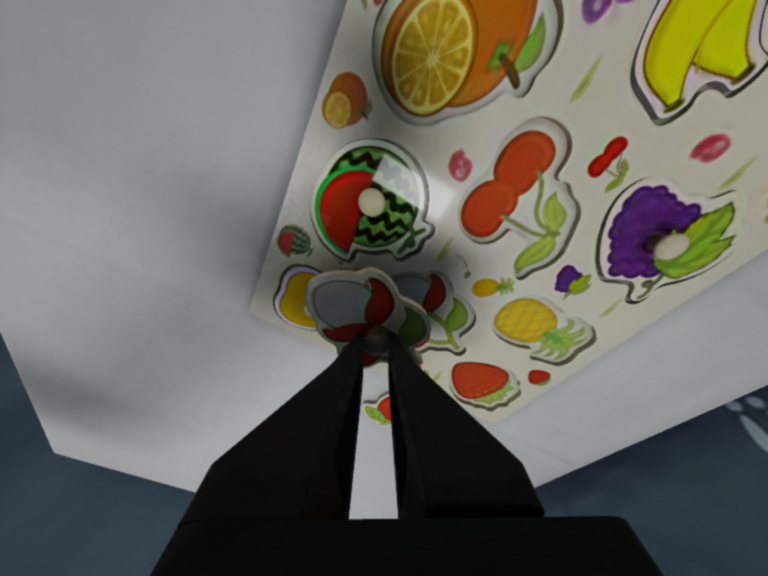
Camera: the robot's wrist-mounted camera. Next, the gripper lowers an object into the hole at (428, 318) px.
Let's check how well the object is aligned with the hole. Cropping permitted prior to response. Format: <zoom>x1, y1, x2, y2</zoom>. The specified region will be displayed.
<zoom>170, 110, 500, 440</zoom>
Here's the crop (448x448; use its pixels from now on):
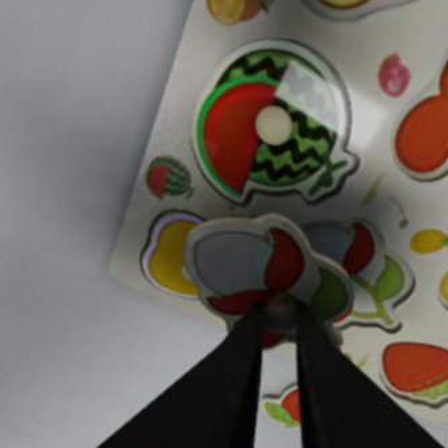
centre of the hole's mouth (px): (351, 282)
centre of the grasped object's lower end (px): (276, 290)
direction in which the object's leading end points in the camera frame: [-0.01, -0.57, 0.82]
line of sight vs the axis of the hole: 37 deg
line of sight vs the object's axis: 44 deg
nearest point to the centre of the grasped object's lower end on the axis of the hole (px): (358, 327)
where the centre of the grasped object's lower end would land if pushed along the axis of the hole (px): (283, 250)
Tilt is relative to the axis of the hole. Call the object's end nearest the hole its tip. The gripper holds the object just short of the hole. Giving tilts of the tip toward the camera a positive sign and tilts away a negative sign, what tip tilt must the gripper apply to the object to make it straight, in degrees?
-6°
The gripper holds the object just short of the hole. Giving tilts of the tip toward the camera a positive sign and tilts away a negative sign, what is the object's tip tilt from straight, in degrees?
+6°
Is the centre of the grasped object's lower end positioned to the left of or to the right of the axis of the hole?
left
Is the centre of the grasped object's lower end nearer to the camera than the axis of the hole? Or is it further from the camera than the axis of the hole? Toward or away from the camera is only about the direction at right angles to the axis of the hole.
nearer
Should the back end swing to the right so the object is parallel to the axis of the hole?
no
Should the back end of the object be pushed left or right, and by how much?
Left, 4°
